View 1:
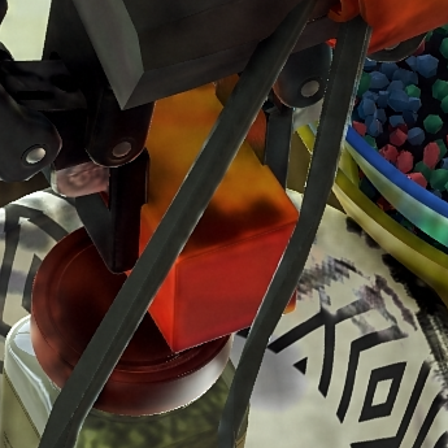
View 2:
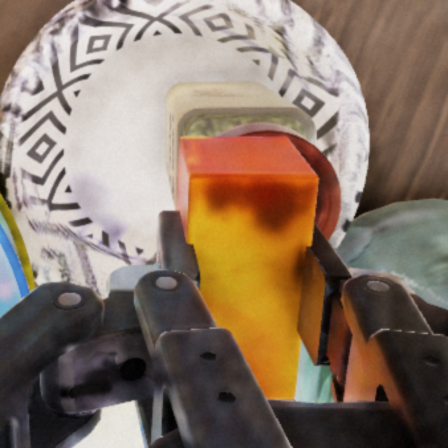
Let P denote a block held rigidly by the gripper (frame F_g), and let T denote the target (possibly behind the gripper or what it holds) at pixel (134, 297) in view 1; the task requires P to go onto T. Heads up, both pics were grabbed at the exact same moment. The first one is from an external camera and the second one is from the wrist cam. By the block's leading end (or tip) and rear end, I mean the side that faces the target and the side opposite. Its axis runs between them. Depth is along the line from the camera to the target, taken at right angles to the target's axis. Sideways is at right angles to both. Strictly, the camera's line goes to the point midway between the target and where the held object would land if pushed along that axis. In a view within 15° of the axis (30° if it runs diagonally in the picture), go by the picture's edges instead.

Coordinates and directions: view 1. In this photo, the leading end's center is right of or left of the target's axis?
right

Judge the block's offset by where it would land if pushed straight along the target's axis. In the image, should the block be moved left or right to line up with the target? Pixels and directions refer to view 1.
Left

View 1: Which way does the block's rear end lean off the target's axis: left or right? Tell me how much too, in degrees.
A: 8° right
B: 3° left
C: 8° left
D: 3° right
B

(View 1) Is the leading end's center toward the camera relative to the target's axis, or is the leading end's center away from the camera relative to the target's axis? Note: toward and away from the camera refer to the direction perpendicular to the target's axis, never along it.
away

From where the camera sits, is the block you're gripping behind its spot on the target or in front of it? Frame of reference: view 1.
Behind

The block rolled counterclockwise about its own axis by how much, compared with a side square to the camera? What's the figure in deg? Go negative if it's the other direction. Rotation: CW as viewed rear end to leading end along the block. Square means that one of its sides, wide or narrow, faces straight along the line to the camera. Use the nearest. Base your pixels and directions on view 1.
27

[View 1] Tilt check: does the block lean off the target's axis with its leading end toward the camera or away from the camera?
toward
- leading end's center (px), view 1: (173, 234)
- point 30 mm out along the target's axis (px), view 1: (144, 213)
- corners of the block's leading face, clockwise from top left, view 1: (55, 159), (174, 120), (297, 312), (173, 356)
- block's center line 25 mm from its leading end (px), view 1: (177, 155)
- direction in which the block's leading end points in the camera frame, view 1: [-0.01, 0.65, 0.76]
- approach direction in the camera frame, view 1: [-0.06, 0.58, 0.81]
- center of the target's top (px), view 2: (264, 206)
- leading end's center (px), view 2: (227, 238)
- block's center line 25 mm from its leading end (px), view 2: (242, 286)
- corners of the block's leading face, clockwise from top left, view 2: (178, 135), (288, 135), (270, 331), (171, 331)
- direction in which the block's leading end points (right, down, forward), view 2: [-0.01, -0.32, 0.95]
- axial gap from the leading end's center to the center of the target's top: 8.2 mm
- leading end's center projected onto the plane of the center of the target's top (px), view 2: (222, 228)
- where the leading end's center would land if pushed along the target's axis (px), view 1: (171, 256)
